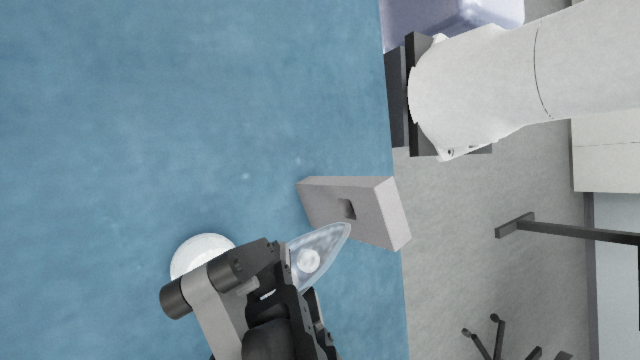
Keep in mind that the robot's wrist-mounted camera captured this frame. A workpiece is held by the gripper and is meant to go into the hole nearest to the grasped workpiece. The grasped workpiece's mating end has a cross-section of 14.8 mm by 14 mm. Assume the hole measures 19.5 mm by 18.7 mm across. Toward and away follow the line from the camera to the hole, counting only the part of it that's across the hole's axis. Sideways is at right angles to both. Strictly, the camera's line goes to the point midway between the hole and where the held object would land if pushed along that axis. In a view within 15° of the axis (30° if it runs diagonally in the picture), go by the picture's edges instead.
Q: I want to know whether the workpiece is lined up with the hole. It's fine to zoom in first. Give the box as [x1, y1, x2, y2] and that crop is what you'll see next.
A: [260, 160, 390, 290]
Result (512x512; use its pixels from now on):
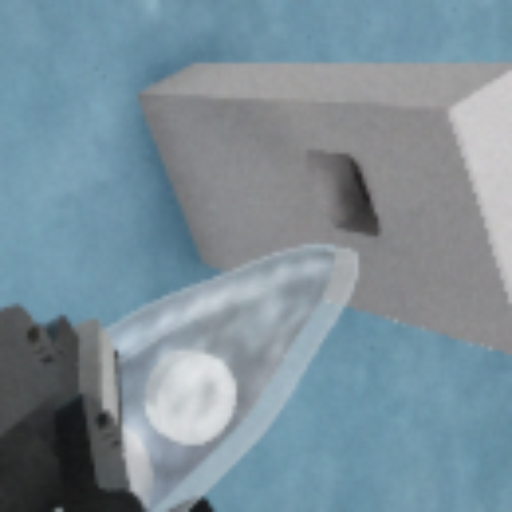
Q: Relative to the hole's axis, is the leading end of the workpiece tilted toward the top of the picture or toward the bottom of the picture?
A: Up
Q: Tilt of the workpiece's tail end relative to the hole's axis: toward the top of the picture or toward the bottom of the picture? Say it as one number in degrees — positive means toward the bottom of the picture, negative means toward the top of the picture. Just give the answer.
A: 5
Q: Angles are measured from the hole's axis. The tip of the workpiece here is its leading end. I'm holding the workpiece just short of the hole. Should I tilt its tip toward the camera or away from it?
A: Away from the camera.
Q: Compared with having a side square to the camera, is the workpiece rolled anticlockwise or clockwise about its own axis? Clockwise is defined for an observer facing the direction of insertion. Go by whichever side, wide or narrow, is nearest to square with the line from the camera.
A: Clockwise
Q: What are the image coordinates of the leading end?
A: (342, 251)
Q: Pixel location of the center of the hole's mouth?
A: (341, 192)
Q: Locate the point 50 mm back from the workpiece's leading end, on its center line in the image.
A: (155, 408)
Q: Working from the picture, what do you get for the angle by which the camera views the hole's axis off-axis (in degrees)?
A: 59°
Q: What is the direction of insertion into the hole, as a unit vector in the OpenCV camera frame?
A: [0.77, -0.41, 0.49]
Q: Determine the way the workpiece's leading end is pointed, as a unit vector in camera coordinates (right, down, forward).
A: [0.74, -0.51, 0.44]
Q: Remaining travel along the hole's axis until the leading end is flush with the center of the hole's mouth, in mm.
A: 10.1 mm
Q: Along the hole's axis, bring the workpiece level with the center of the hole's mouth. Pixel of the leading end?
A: (377, 228)
